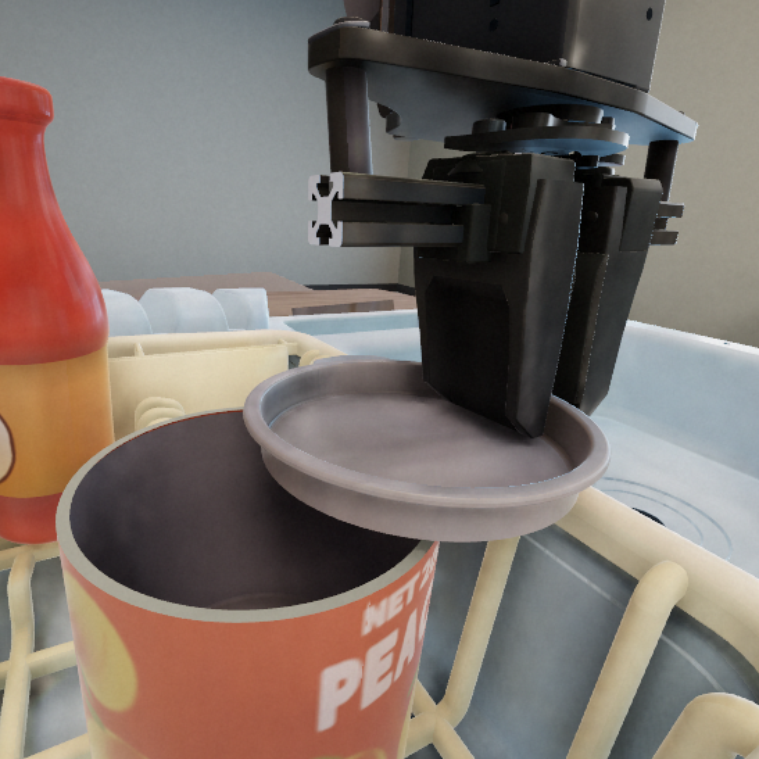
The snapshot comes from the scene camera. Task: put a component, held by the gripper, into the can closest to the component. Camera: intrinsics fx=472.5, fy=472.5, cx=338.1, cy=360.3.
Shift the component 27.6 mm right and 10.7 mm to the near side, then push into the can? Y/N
No. That move goes the wrong way. Move the component 27.6 mm left and 10.7 mm to the near side. Then slide it straight in.
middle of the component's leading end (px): [413, 446]
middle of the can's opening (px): [262, 476]
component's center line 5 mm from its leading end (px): [415, 422]
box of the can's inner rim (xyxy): [68, 409, 434, 611]
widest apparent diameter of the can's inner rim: 366 px
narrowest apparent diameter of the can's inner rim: 200 px
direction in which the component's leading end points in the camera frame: [-0.06, 0.96, 0.27]
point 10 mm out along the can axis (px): [263, 424]
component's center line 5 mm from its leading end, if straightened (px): [415, 423]
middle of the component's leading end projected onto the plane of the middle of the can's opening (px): [411, 457]
